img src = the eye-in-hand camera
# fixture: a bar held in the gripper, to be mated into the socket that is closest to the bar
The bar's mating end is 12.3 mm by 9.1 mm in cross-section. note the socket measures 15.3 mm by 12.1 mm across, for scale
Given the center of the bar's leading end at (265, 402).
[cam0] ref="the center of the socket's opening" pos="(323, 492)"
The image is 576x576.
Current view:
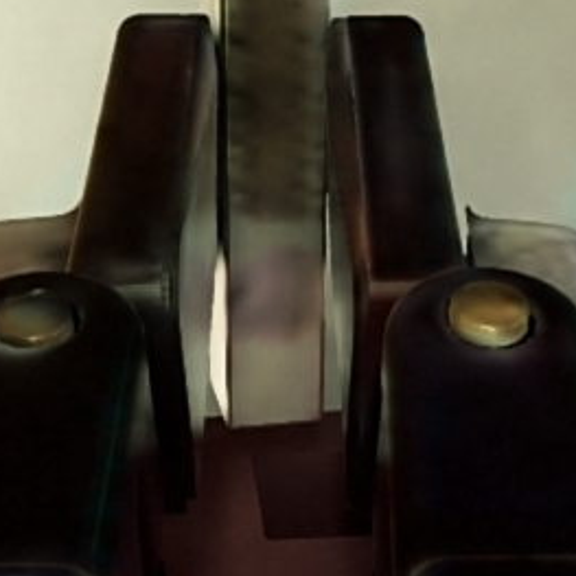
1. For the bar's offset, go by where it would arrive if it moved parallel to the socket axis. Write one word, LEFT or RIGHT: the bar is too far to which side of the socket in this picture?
LEFT
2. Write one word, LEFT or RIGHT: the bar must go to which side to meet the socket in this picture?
RIGHT
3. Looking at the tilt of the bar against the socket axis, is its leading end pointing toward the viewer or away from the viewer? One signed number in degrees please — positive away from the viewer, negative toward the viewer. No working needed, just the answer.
0
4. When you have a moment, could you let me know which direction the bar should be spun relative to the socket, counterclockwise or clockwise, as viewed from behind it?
Clockwise
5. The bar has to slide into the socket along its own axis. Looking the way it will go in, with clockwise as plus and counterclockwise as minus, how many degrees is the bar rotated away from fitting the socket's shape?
-5°
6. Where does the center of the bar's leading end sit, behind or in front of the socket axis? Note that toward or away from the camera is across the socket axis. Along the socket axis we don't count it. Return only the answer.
Behind
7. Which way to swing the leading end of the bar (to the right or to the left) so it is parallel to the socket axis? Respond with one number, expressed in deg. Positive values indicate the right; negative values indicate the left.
0
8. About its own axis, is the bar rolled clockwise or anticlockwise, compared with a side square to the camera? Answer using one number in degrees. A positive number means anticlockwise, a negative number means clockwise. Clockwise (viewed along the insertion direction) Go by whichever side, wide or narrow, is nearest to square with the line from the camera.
10
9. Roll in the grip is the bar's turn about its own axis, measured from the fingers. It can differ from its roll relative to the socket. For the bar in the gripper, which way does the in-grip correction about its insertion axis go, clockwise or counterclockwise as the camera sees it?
clockwise
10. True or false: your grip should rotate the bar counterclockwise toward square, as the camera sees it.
False
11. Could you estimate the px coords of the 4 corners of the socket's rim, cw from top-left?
(251, 454), (375, 448), (402, 533), (265, 541)
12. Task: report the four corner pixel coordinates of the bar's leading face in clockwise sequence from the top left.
(209, 380), (300, 372), (324, 425), (227, 435)
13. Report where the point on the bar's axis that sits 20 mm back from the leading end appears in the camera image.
(263, 204)
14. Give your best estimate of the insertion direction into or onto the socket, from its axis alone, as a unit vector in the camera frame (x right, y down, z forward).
[0.00, 0.90, 0.44]
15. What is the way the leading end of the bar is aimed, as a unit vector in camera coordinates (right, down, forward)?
[0.00, 0.90, 0.44]
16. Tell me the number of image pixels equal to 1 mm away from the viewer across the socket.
5.7
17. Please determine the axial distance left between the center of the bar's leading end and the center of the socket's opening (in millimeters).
5
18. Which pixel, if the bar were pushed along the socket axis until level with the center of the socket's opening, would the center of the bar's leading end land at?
(265, 447)
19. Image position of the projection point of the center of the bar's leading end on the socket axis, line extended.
(323, 445)
